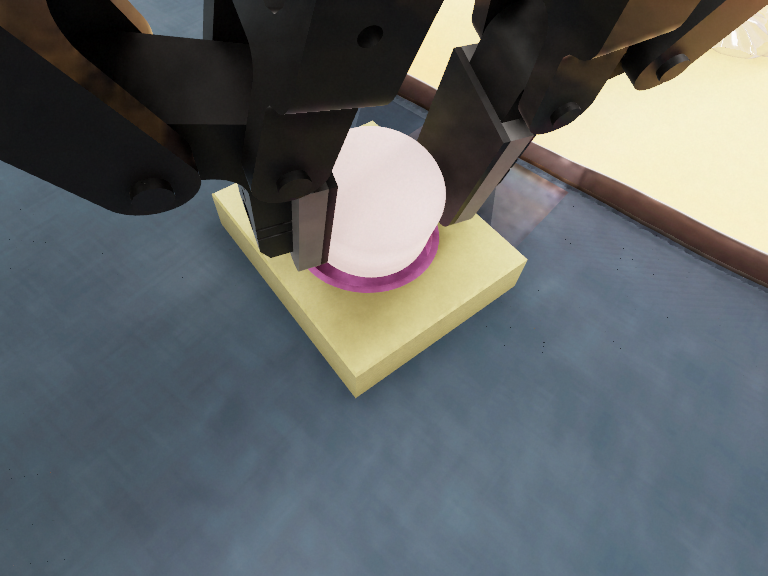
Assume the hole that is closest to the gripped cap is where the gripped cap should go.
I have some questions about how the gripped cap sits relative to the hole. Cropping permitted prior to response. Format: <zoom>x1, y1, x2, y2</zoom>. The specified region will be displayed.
<zoom>220, 110, 490, 380</zoom>
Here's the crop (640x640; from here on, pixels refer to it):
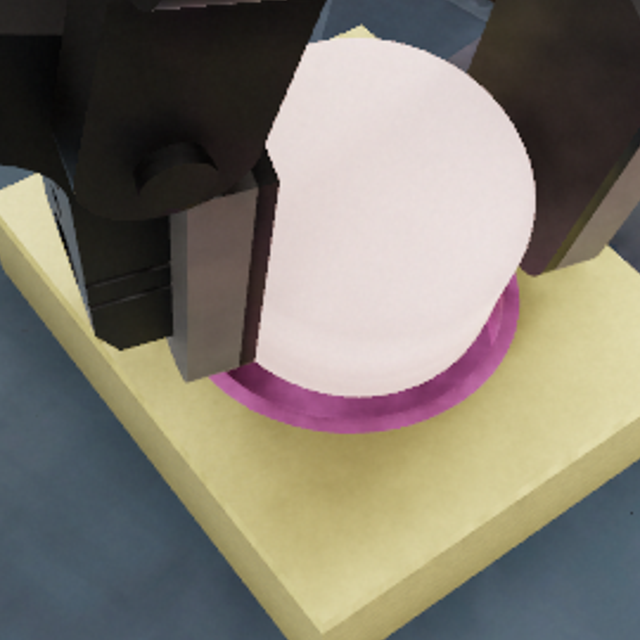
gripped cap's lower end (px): [350, 256]
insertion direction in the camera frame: [-0.06, 0.55, 0.83]
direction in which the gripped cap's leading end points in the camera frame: [-0.17, 0.32, 0.93]
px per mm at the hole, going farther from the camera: 7.0
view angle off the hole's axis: 39.7°
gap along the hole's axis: 4.8 mm
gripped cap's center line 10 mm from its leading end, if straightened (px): [352, 189]
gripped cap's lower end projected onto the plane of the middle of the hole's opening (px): [348, 285]

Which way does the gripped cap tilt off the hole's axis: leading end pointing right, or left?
left

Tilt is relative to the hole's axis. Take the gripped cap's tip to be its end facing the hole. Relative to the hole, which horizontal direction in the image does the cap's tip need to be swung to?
Right

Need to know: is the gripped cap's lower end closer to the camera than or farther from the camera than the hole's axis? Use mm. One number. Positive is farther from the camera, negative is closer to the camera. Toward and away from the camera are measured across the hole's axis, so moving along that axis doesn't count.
0.4

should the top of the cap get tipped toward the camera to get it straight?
no

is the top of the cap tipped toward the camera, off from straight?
yes
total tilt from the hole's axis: 15.8°
